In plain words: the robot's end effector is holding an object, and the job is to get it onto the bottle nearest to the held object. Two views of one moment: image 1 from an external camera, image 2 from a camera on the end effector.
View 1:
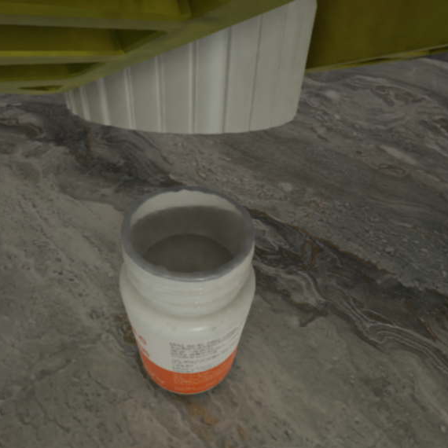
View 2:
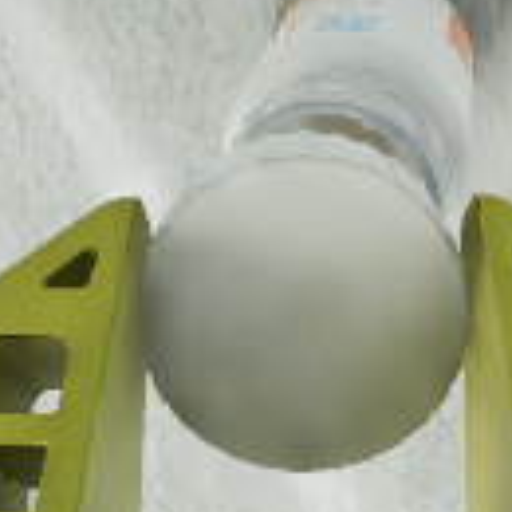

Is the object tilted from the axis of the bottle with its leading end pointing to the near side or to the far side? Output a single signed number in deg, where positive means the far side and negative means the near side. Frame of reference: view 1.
-14
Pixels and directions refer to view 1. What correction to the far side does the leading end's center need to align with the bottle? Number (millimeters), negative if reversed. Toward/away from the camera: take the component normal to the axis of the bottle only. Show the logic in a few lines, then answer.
View 1: leading end at (184, 104), bottle at (188, 226)
View 2: leading end at (303, 283), bottle at (328, 208)
Let g be the gap along the axis, d the offset away from view 1's camera, and s the offset to the right in view 1
s ≈ -0.9 mm
In view 1 it looks 22.3 mm out along the axis: 0.74 g + 0.68 d = 22.3
In view 2 it looks 10.7 mm out along the axis: 0.43 g - 0.84 d + 0.33 s = 10.7
Solving: g = 28.7 mm, d = 1.6 mm
Answer: -1.6
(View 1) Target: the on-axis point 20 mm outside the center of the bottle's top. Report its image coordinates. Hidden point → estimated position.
(188, 154)
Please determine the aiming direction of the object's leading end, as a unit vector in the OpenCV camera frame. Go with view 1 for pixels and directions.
[-0.04, 0.74, 0.67]
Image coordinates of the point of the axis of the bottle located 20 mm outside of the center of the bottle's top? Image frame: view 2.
(310, 266)
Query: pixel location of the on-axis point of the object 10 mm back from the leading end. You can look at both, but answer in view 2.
(303, 307)
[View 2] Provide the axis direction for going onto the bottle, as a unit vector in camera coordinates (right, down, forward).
[0.15, -0.42, 0.89]
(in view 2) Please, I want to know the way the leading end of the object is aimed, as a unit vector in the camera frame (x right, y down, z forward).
[0.00, -0.24, 0.97]
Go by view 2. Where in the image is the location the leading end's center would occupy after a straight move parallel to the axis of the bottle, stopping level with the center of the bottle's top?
(330, 197)
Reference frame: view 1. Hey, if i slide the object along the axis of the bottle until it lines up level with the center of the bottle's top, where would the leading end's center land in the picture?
(185, 221)
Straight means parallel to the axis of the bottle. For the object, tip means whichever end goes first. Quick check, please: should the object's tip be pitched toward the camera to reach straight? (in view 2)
Yes
